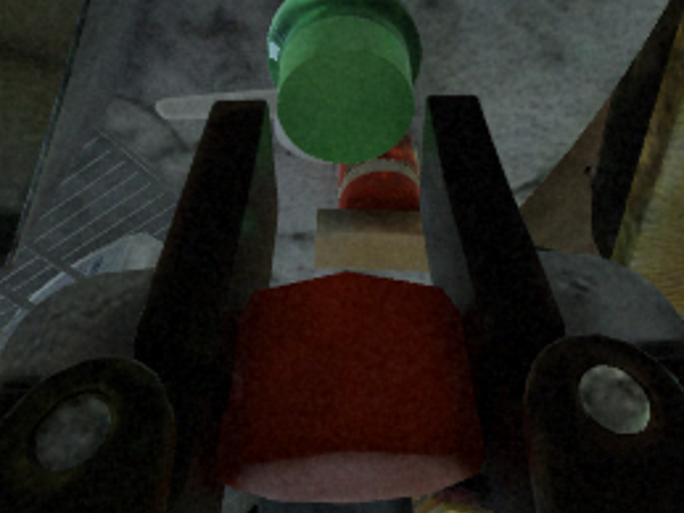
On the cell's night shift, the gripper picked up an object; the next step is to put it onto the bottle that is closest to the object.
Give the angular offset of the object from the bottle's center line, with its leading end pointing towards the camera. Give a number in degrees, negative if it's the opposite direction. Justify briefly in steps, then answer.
If it were straight, the object would be seen about 54° from end-on
It's seen about 69° from end-on
Its back end leans 69 - 54 = 15° away from the camera, so its leading end points towards the camera
So: +15
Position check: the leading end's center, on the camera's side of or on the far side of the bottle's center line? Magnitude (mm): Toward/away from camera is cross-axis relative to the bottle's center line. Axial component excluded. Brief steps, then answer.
Leading end at [350, 326], bottle at [345, 110]
Gap along the axis ≈ 37.8 mm
Pushed straight on, it lands at [345, 118]
Its miss has a component of 8.1 px away from the camera
Scale that way ≈ 5.22 px/mm
Offset = 8.1 / 5.22 = 1.6 mm
So: 1.6 mm to the far side
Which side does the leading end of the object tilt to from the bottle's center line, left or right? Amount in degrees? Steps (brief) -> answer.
Leading end at [350, 326]
10 mm back along its center line: [351, 436]
If it were straight, that would be at [352, 424]
The difference has a component of 1.2 px left
At about 11.03 px/mm, that's 1.2 / 11.03 = 0.1 mm
Its back end leans asin(0.1 / 10) = 1° that way, so its leading end points right
So: 1° right
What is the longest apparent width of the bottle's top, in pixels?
139
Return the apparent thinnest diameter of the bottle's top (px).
116
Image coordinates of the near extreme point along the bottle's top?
[344, 48]
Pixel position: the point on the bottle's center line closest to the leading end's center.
[351, 316]
